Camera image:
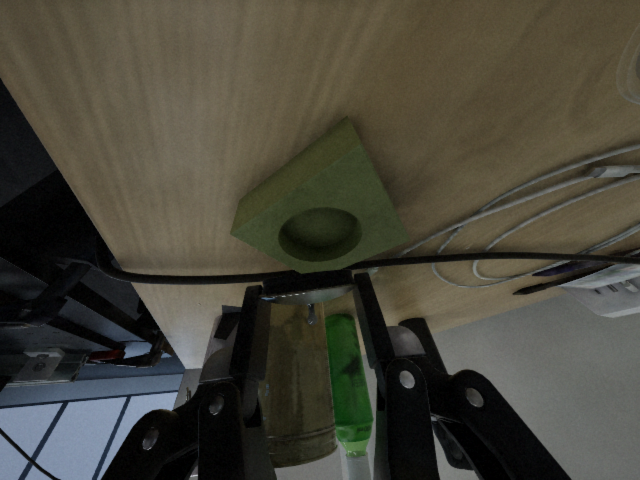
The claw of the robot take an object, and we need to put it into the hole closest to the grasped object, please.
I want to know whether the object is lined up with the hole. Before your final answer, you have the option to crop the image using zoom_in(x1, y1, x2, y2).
zoom_in(200, 140, 410, 350)
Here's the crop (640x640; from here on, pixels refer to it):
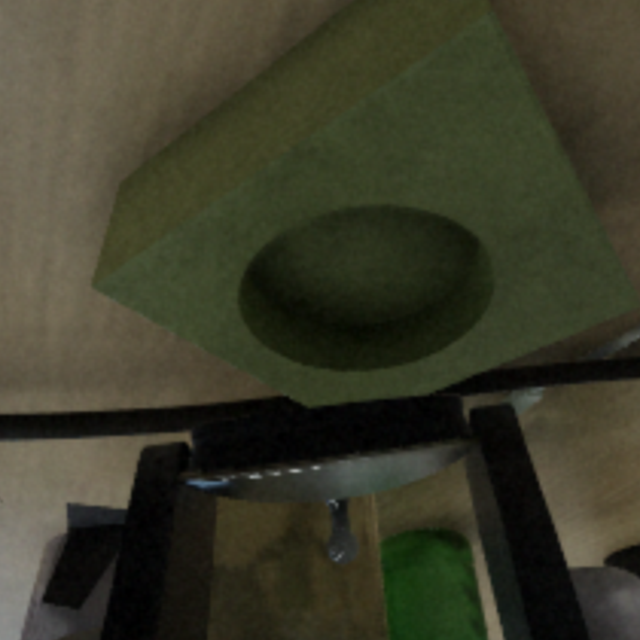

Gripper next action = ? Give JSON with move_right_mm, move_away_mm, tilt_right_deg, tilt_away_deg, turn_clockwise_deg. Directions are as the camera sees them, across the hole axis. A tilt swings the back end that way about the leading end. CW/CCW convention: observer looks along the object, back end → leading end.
{"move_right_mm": 9.4, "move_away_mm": 7.2, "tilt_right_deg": -2, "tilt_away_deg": -26, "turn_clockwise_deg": 0}
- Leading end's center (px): (328, 412)
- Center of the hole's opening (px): (368, 302)
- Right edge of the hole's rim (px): (493, 291)
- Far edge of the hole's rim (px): (371, 370)
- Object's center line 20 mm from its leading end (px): (342, 534)
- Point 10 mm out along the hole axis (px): (372, 340)
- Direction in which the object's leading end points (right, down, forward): [-0.12, -0.97, 0.22]
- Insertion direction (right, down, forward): [-0.09, -0.78, 0.63]
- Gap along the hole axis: 29.4 mm
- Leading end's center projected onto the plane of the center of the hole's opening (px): (321, 284)
